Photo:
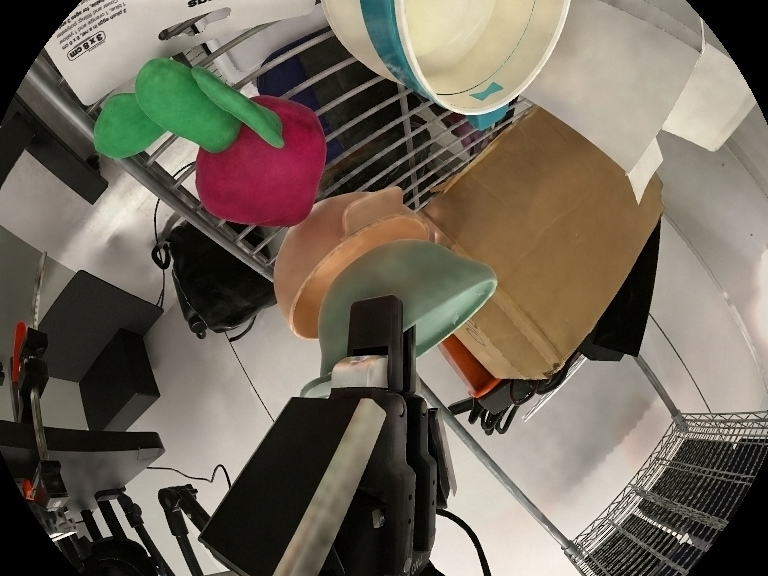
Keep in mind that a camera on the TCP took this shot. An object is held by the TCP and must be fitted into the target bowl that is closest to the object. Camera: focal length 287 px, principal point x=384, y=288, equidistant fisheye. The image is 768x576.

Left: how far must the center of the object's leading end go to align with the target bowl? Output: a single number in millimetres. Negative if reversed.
+5.9
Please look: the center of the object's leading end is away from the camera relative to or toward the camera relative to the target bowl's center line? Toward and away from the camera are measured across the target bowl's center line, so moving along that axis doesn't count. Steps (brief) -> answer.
Leading end at x=374, y=280, target bowl at x=365, y=284
Gap along the axis ≈ 6.7 mm
Pushed straight in, it lands at x=368, y=273
Its miss has a component of 6.7 px toward the camera
Scale that way ≈ 0.6 px/mm
Offset = 6.7 / 0.6 = 11.2 mm
Answer: toward
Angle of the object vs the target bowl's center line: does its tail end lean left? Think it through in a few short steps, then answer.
Leading end at x=374, y=280
50 mm back along its center line: x=418, y=343
If it were straight, that would be at x=424, y=338
The difference has a component of 8.0 px left
At about 1.66 px/mm, that's 8.0 / 1.66 = 4.8 mm
Its tail end leans asin(4.8 / 50) = 6° that way, so its leading end points right
Answer: yes
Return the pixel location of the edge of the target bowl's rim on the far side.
x=383, y=303
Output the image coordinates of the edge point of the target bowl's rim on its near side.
x=336, y=252
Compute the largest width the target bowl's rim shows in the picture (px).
164 px
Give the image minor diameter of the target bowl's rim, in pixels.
69 px
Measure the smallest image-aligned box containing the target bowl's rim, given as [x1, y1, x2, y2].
[293, 218, 427, 337]
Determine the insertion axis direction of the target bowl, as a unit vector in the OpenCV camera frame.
[-0.62, -0.71, 0.35]
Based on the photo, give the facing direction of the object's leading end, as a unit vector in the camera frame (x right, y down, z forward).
[-0.54, -0.76, 0.36]
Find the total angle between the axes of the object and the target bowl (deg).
6 deg
